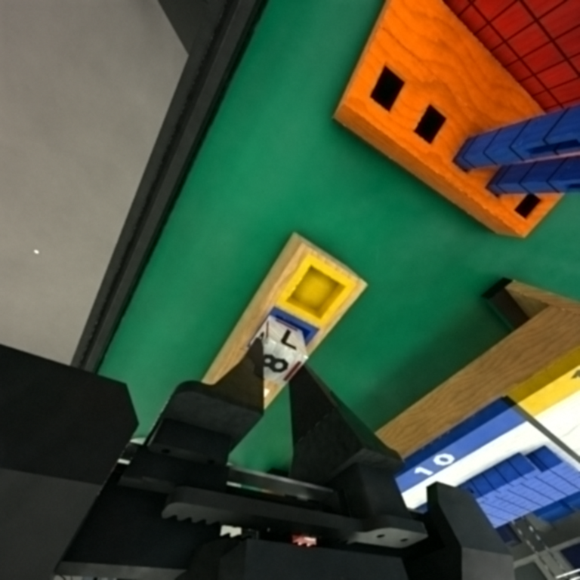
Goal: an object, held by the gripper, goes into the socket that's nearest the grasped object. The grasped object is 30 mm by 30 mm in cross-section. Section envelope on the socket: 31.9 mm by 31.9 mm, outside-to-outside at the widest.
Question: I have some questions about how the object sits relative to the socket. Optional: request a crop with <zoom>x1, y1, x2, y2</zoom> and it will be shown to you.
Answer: <zoom>210, 270, 330, 390</zoom>
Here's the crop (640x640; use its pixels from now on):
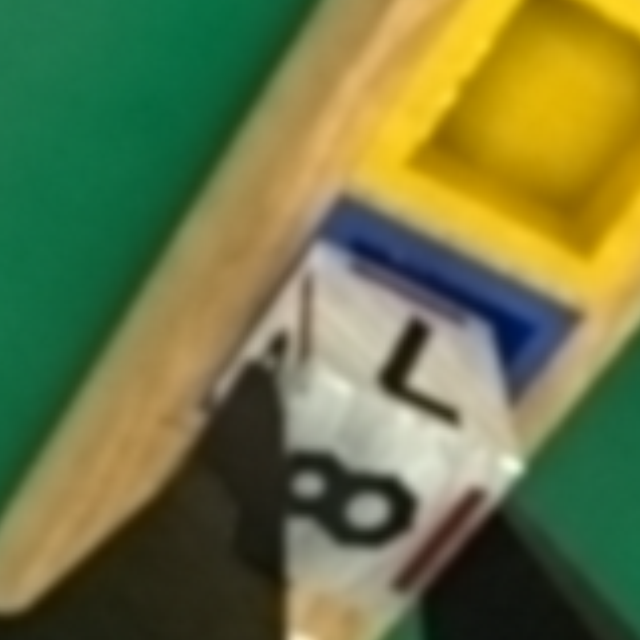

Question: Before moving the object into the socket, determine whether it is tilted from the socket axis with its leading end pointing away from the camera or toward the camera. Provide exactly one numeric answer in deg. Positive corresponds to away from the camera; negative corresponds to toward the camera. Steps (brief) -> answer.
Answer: Leading end at [353, 356]
30 mm back along its center line: [357, 506]
If it were straight, that would be at [360, 509]
The difference has a component of 2.8 px toward the camera
At about 6.03 px/mm, that's 2.8 / 6.03 = 0.5 mm
Its tail end leans asin(0.5 / 30) = 1° that way, so its leading end points away from the camera
So: 1

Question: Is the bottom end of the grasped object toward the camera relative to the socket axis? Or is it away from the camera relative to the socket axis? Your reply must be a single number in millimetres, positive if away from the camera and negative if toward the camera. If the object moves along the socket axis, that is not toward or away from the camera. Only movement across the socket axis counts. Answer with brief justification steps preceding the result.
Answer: Leading end at [353, 356], socket at [391, 361]
Gap along the axis ≈ 1.0 mm
Pushed straight in, it lands at [353, 351]
Its miss has a component of 13.3 px toward the camera
Scale that way ≈ 5.33 px/mm
Offset = 13.3 / 5.33 = 2.5 mm
So: -2.5

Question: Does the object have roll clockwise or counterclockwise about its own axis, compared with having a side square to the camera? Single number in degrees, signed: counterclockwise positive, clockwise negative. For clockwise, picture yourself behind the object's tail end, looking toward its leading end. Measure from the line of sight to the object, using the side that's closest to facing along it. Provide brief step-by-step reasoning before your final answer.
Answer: Across its leading end, its midline runs from [266, 314] to [436, 395]
Square to the camera, that would run from [253, 360] to [452, 351]
So it's rolled about 33° clockwise
So: -33

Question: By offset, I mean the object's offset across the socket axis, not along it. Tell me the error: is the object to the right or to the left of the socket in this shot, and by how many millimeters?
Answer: To the left, 5.6 millimeters

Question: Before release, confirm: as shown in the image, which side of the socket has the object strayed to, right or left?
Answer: Left

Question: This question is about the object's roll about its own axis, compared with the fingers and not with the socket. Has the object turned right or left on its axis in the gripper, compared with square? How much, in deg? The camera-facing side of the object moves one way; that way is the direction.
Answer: 0°
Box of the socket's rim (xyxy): [246, 238, 536, 471]
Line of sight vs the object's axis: 37°
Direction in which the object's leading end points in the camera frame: [-0.08, -0.40, 0.91]
